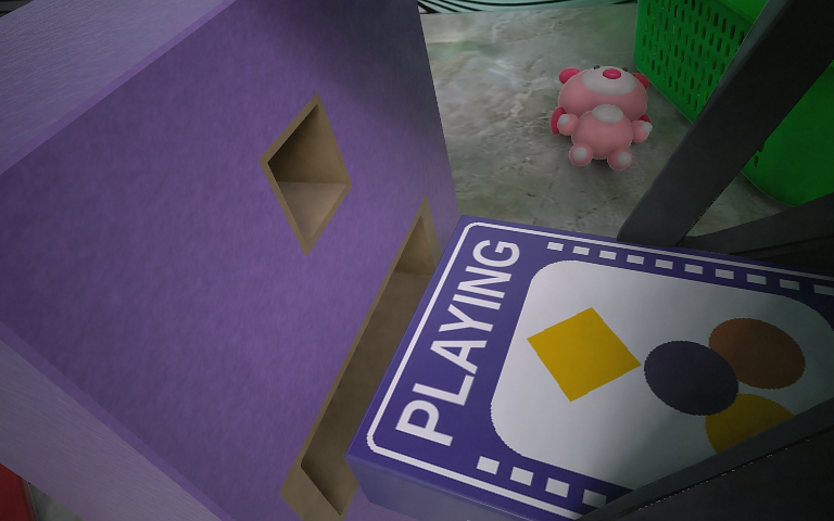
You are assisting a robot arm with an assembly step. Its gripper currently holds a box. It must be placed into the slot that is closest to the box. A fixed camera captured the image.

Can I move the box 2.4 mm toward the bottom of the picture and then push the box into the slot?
No. Tilt the box's rear end 5 deg toward the top of the picture, pivoting on its leading end. Then make that move, and slide it straight in.
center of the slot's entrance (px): (385, 348)
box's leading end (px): (418, 342)
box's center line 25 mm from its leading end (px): (539, 372)
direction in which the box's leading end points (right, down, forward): [-0.92, -0.17, 0.36]
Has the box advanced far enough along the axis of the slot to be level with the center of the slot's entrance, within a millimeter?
no
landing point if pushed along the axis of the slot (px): (385, 337)
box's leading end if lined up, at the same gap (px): (418, 354)
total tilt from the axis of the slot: 5 deg
